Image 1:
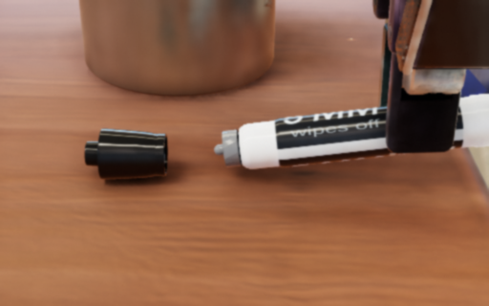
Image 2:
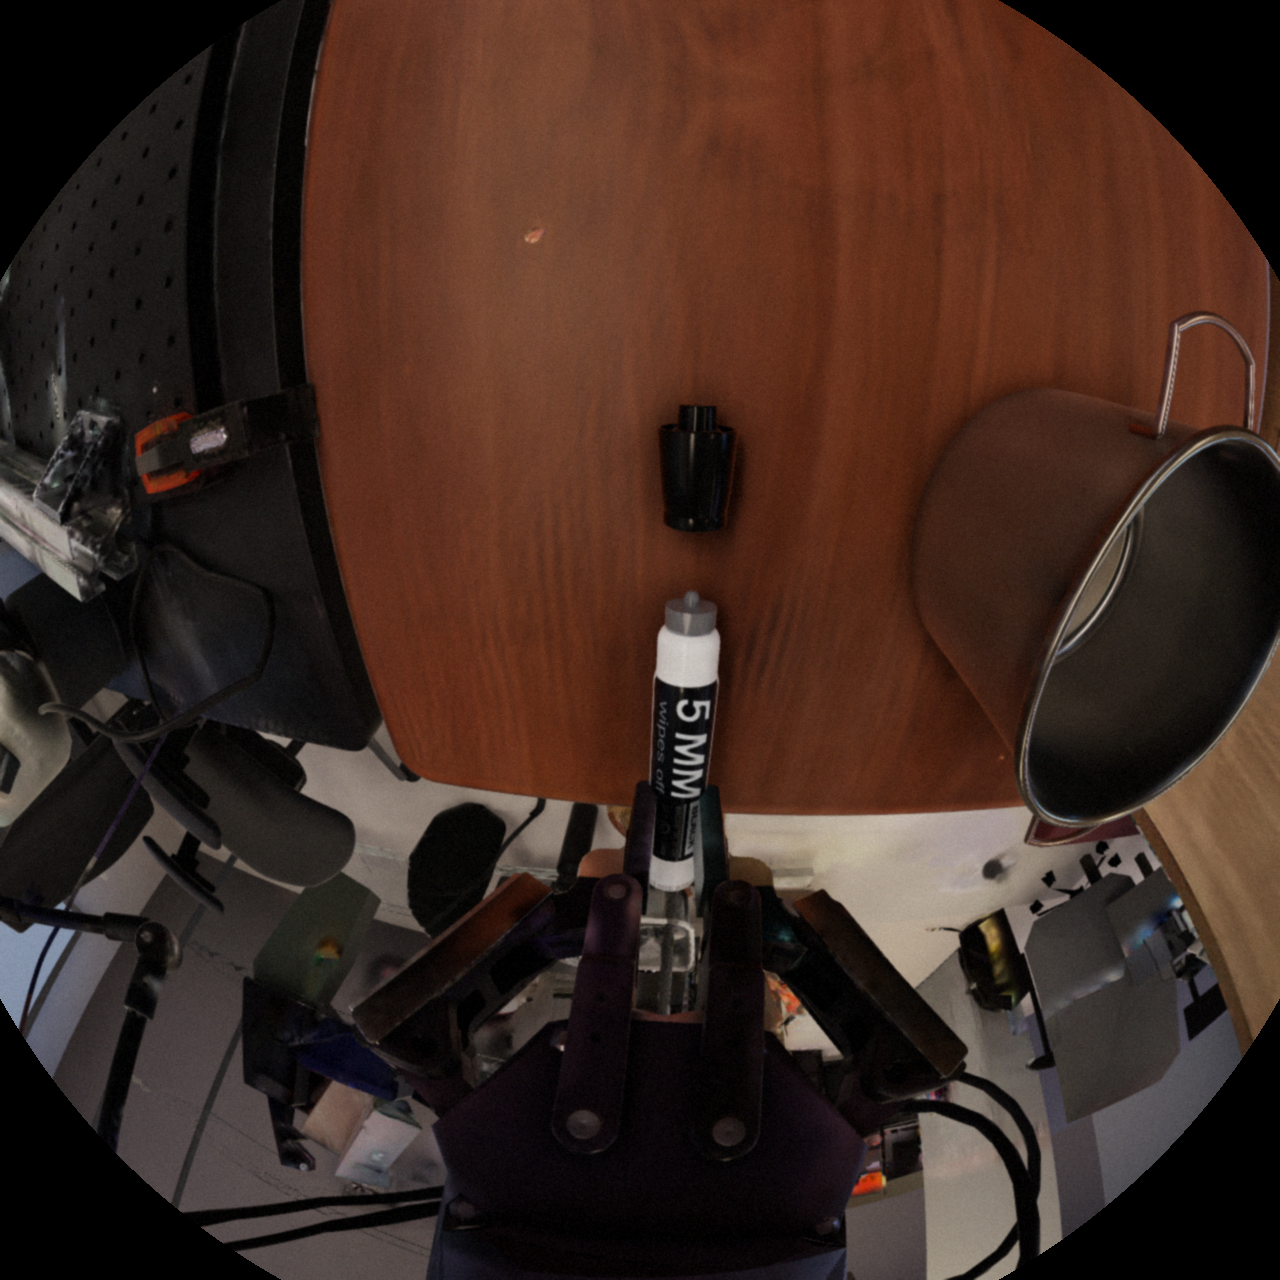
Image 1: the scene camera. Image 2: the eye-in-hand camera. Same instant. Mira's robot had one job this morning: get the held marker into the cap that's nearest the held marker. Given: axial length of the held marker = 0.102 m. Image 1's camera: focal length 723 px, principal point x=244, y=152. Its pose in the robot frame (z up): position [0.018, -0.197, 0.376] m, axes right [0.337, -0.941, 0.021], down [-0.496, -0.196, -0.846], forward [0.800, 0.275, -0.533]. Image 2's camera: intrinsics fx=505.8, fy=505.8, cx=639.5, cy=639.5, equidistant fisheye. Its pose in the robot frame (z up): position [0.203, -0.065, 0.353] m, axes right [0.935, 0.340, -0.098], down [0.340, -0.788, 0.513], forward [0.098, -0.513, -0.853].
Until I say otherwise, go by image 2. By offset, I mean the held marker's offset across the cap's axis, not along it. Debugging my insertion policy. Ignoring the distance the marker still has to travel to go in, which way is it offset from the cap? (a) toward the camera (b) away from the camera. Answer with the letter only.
a
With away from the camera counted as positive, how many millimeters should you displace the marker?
2 mm
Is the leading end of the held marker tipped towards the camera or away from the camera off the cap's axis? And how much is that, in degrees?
9.2° away
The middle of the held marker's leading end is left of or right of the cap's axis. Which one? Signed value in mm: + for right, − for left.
0
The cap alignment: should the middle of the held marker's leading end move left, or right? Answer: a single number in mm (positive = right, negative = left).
0
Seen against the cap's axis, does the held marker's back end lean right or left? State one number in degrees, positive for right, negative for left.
-0.8
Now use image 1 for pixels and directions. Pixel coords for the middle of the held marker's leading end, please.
x=214, y=150
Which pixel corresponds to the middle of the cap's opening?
x=166, y=154
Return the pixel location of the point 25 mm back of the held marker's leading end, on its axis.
x=283, y=142
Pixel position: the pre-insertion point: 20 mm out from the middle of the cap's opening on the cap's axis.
x=221, y=155
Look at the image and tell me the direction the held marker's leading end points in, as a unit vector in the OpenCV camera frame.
[-0.99, 0.11, 0.08]
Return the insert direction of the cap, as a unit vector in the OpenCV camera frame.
[-1.00, -0.02, -0.02]
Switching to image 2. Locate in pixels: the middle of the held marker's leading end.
x=692, y=590
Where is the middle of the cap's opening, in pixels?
x=694, y=522
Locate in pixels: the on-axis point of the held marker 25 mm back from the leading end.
x=686, y=679
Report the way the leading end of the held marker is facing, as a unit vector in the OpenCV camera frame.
[0.02, -0.92, -0.38]
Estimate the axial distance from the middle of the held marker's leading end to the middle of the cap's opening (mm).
17
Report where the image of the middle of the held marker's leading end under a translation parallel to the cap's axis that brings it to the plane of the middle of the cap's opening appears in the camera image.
x=694, y=525
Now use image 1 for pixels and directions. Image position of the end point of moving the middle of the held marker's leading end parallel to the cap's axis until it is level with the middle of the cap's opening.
x=165, y=149
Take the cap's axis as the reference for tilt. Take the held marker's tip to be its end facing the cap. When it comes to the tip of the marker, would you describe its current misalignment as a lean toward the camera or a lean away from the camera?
Away
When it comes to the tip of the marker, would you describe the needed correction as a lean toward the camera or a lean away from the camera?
Toward
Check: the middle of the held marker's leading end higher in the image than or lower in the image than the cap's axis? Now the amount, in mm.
2 mm higher
